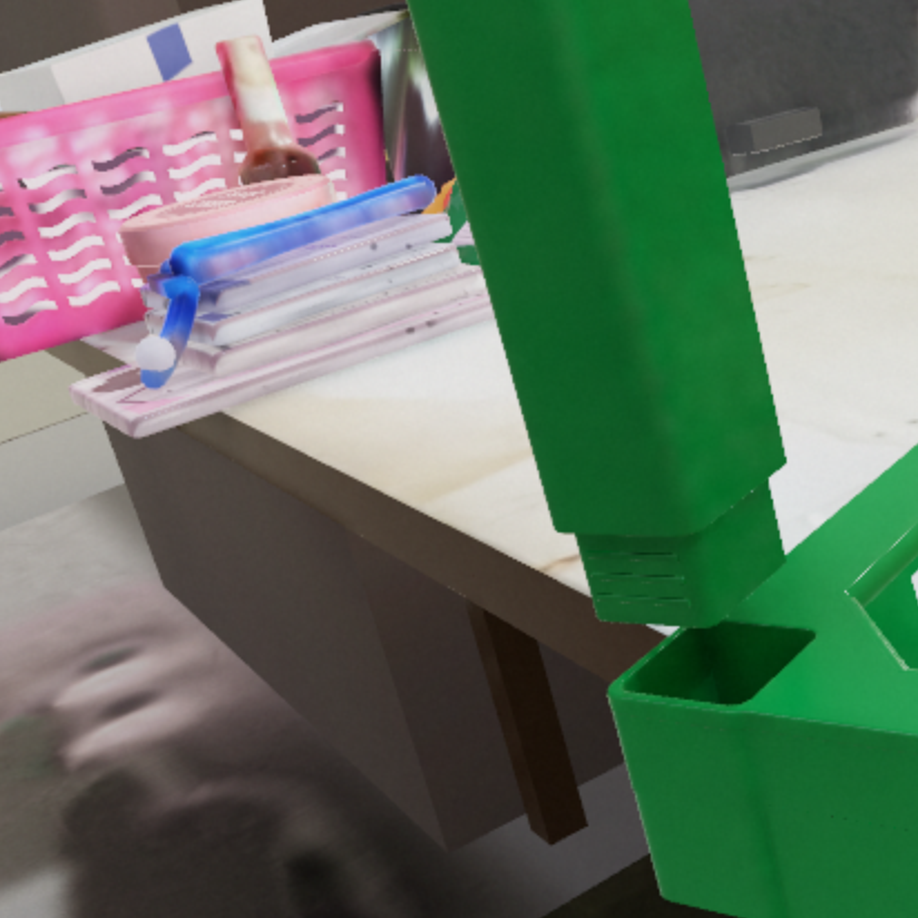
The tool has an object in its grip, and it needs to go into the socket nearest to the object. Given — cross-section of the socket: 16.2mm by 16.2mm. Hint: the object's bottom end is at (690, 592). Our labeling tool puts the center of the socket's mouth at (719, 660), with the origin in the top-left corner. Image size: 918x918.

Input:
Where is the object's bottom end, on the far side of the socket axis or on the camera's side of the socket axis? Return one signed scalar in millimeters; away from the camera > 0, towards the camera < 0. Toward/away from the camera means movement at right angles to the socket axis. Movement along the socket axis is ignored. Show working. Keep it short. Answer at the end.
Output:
Lower end at (690, 592), socket at (719, 660)
Gap along the axis ≈ 6.1 mm
Pushed straight in, it lands at (701, 642)
Its miss has a component of 22.0 px away from the camera
Scale that way ≈ 4.06 px/mm
Offset = 22.0 / 4.06 = 5.4 mm
Answer: 5.4

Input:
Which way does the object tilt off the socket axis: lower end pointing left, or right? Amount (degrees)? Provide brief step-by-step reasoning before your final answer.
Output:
Lower end at (690, 592)
50 mm back along its center line: (574, 127)
If it were straight, that would be at (582, 126)
The difference has a component of 7.9 px left
At about 10.43 px/mm, that's 7.9 / 10.43 = 0.8 mm
Its rear end leans asin(0.8 / 50) = 1° that way, so its lower end points right
Answer: 1 deg right
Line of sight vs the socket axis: 64 deg
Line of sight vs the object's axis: 67 deg
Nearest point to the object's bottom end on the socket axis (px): (707, 609)
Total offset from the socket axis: 5.6 mm
